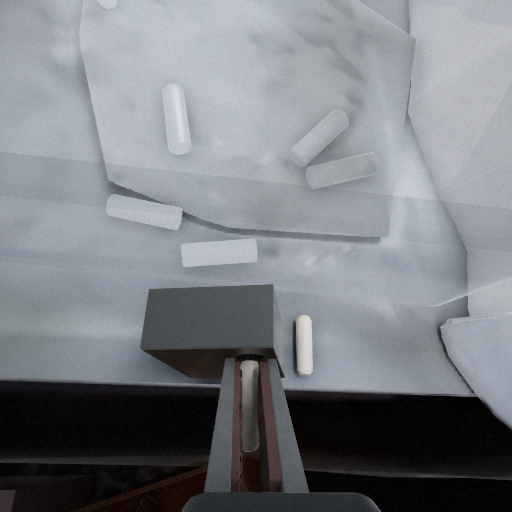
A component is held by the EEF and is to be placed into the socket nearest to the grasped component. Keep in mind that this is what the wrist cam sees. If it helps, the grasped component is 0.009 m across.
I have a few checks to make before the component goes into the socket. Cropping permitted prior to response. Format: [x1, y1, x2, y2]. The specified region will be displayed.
[190, 310, 330, 450]
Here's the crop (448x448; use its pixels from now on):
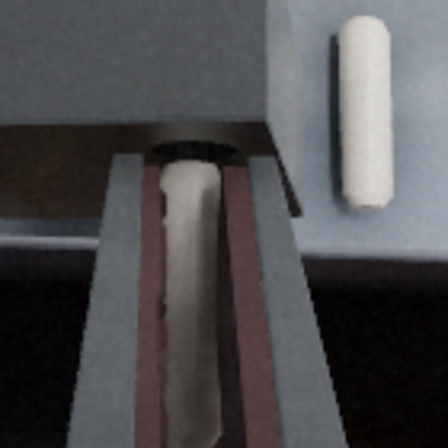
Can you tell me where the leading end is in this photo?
[190, 163]
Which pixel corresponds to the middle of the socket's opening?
[194, 150]
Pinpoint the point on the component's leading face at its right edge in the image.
[220, 163]
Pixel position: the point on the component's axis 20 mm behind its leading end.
[188, 332]
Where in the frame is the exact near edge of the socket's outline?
[194, 140]
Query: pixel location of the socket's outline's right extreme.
[237, 151]
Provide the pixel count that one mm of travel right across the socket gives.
7.9
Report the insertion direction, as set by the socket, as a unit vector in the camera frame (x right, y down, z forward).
[0.01, -0.89, 0.45]
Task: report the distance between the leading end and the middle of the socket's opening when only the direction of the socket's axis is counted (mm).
1.2
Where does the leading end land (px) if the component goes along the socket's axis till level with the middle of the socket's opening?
[190, 153]
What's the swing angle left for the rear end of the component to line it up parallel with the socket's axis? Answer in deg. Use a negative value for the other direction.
0
